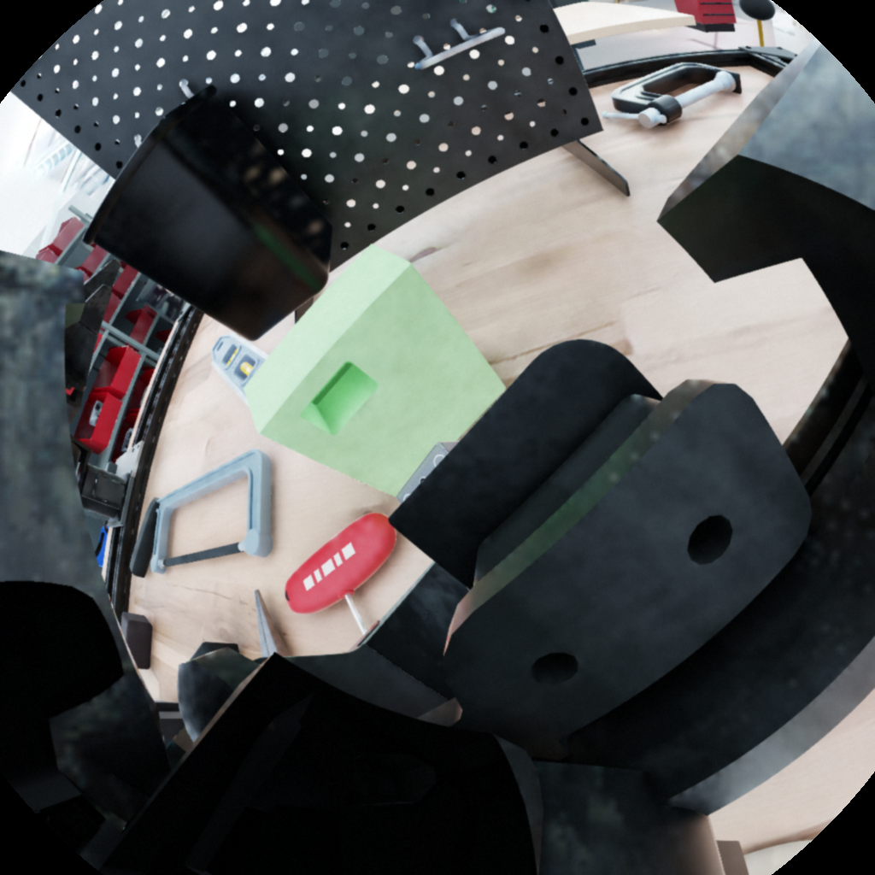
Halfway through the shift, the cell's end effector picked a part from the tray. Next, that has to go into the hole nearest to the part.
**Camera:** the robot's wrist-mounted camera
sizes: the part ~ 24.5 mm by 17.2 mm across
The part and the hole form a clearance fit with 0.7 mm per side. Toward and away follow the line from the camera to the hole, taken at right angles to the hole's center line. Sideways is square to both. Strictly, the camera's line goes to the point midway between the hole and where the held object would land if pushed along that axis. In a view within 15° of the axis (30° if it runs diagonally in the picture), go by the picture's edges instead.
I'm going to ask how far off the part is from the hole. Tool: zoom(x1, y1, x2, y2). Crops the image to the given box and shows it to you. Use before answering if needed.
zoom(220, 300, 500, 580)
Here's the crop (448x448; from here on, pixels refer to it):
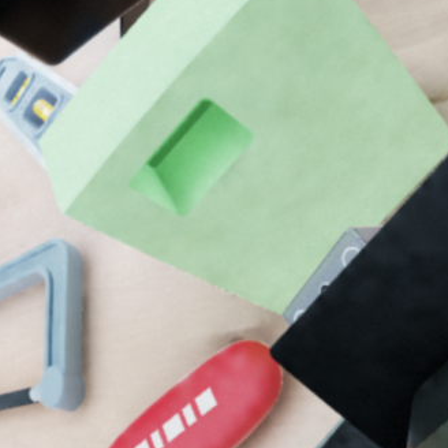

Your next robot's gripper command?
Tilt the part's tail end 13° nearer to the camera, pivoting on its leading end. Twist it 20° clockwise, as seen from its tail end. Move the part 10.3 mm to the left and 13.9 mm nearer to the camera. Then guide it straight in.
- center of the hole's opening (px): (192,160)
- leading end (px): (337,268)
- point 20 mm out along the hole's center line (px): (229,212)
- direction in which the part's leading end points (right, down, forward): [-0.60, -0.69, 0.41]

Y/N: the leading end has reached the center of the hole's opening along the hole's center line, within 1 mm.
no
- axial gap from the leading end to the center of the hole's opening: 36.8 mm
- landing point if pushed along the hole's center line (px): (256,168)
